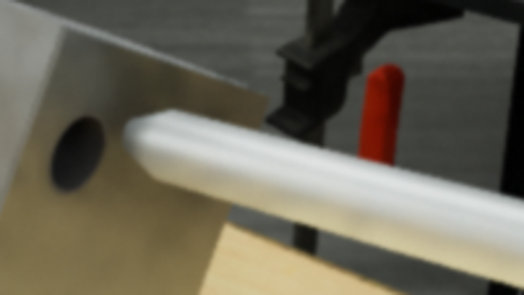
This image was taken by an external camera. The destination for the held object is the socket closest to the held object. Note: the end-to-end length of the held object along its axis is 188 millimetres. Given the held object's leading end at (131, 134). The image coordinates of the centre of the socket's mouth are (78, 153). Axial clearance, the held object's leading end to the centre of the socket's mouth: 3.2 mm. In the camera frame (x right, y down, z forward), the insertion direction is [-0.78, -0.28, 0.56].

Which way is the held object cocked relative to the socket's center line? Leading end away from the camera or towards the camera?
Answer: away
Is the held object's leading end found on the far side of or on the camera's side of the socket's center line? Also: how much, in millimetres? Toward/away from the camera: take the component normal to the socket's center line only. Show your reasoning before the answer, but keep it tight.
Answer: Leading end at (131, 134), socket at (78, 153)
Gap along the axis ≈ 3.2 mm
Pushed straight in, it lands at (104, 123)
Its miss has a component of 12.1 px away from the camera
Scale that way ≈ 6.05 px/mm
Offset = 12.1 / 6.05 = 2.0 mm
=> far side, 2.0 mm
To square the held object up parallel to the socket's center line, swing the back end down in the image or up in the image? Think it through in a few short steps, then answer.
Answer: Leading end at (131, 134)
30 mm back along its center line: (436, 221)
If it were straight, that would be at (427, 261)
The difference has a component of 40.0 px up in the image
At about 12.78 px/mm, that's 40.0 / 12.78 = 3.1 mm
Its back end leans asin(3.1 / 30) = 6° that way, so its leading end points down in the image
=> down
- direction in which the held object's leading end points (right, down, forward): [-0.80, -0.17, 0.58]
